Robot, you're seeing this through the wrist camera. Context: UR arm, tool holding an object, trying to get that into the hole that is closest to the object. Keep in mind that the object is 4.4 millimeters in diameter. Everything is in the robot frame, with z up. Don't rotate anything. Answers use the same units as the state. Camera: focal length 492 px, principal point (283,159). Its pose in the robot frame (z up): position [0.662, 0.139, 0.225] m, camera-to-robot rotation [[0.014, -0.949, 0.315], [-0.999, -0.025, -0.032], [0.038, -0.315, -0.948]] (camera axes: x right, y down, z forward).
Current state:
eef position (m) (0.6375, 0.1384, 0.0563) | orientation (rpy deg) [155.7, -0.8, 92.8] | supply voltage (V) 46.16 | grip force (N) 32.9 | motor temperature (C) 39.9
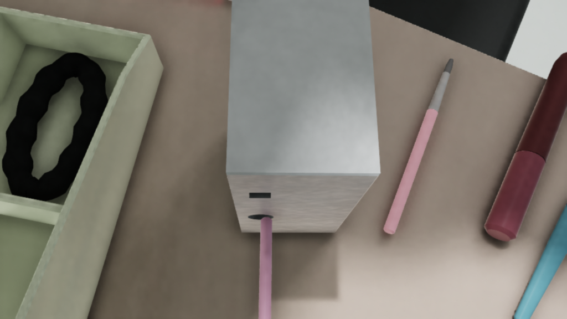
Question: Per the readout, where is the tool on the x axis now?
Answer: 0.6375 m
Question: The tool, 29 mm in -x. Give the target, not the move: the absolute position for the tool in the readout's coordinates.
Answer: (0.6085, 0.1384, 0.0563)
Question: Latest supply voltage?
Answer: 46.16 V
